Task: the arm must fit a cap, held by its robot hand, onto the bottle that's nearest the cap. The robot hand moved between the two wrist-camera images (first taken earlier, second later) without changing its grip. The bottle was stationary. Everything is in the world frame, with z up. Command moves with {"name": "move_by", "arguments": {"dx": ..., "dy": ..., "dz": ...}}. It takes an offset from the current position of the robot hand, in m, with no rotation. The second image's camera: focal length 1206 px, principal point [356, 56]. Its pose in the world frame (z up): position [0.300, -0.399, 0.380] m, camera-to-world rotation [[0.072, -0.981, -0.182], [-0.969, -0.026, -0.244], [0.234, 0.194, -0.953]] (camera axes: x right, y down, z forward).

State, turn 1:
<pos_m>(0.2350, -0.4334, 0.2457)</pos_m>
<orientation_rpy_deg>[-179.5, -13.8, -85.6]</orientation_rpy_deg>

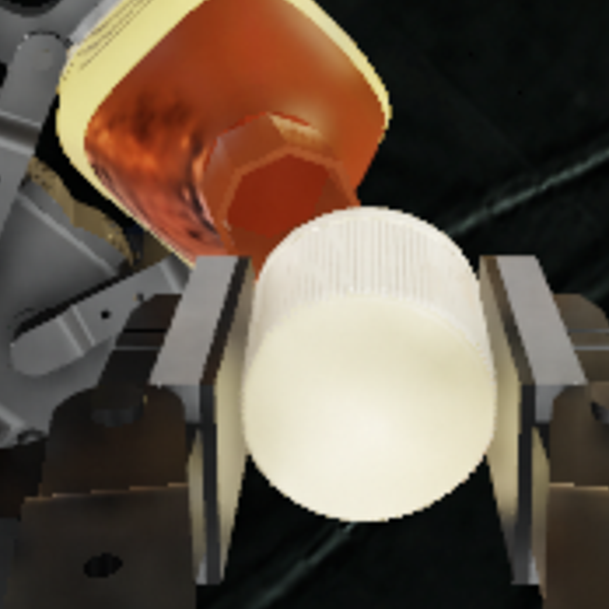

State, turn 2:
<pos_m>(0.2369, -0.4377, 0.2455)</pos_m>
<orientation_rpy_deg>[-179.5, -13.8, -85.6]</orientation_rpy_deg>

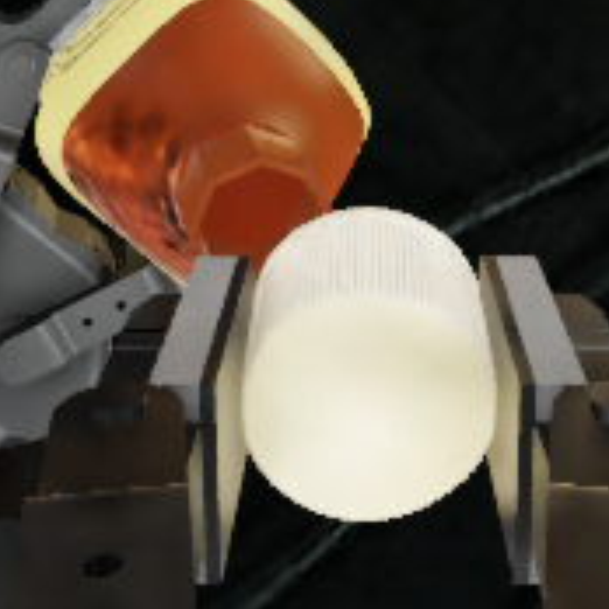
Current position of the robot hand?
(0.2369, -0.4377, 0.2455)
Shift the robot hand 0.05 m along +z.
{"name": "move_by", "arguments": {"dx": 0.0000, "dy": 0.0000, "dz": 0.0500}}
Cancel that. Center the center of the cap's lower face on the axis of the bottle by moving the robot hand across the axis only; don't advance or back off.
{"name": "move_by", "arguments": {"dx": -0.0012, "dy": 0.0083, "dz": 0.0000}}
